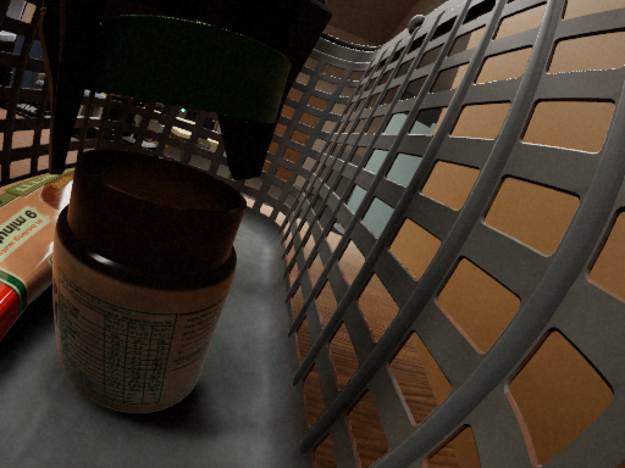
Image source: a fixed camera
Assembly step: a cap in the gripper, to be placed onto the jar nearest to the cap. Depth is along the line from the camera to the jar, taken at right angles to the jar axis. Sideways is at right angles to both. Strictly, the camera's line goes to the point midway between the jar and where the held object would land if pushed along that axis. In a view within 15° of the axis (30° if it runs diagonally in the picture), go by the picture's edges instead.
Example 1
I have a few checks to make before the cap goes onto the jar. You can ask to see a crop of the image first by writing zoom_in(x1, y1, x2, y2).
zoom_in(50, 0, 350, 300)
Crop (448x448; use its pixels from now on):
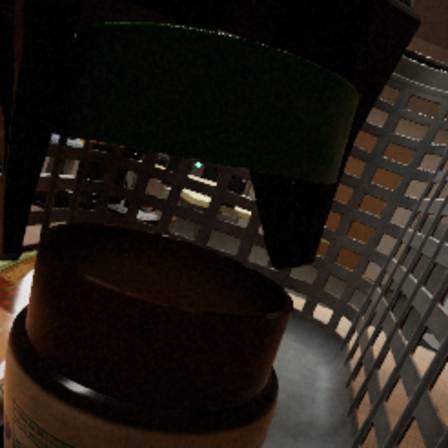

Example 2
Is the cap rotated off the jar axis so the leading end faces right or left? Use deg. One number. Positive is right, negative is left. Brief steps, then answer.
Leading end at (193, 151)
20 mm back along its center line: (218, 65)
If it were straight, that would be at (228, 68)
The difference has a component of 11.1 px left
At about 4.37 px/mm, that's 11.1 / 4.37 = 2.5 mm
Its top leans asin(2.5 / 20) = 7° that way, so its leading end points right
Final answer: 7

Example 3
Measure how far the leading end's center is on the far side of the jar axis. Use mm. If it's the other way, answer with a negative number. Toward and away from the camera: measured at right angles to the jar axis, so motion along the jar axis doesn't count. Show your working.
Leading end at (193, 151), jar at (169, 262)
Gap along the axis ≈ 24.3 mm
Pushed straight on, it lands at (159, 252)
Its miss has a component of 6.0 px to the far side
Scale that way ≈ 1.02 px/mm
Offset = 6.0 / 1.02 = 5.9 mm
Final answer: 5.9

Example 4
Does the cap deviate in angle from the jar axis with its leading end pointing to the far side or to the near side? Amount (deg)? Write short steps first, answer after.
If it were straight, the cap would be seen about 90° from end-on
It's seen about 87° from end-on
Its top leans 90 - 87 = 3° to the near side, so its leading end points to the far side
Final answer: Far side, 3 degrees
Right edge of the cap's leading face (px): (329, 181)
